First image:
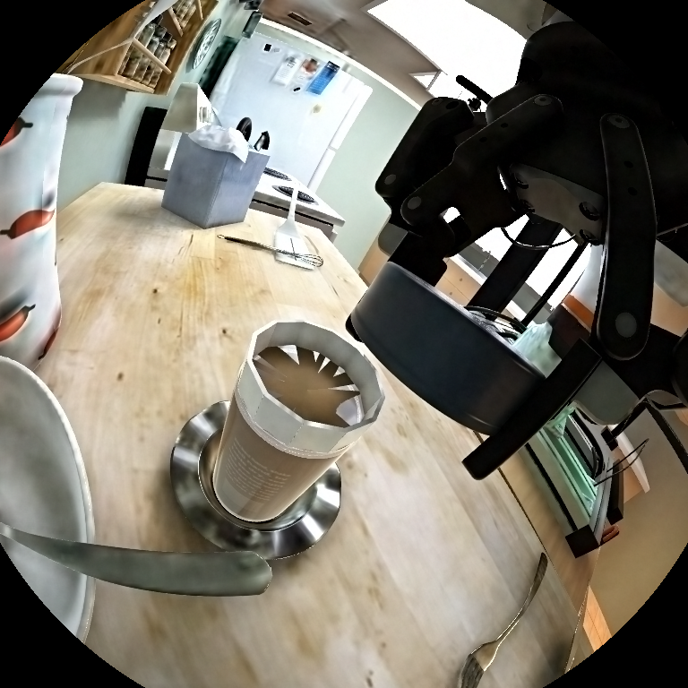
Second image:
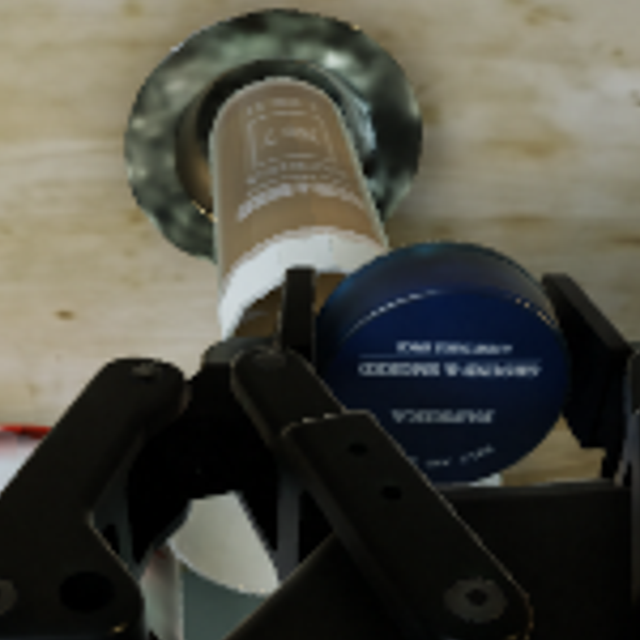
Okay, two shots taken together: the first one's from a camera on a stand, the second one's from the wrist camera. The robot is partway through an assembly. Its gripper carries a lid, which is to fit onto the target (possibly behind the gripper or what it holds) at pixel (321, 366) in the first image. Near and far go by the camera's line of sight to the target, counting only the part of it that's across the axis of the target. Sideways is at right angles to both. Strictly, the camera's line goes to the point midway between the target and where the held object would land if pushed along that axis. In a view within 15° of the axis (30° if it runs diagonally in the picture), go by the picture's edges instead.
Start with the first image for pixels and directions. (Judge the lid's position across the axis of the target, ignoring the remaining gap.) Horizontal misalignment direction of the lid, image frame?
right

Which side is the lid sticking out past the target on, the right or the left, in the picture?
right

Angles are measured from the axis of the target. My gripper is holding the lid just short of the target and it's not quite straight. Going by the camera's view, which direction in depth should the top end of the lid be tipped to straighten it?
Toward the camera

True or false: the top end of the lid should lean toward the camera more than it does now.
True
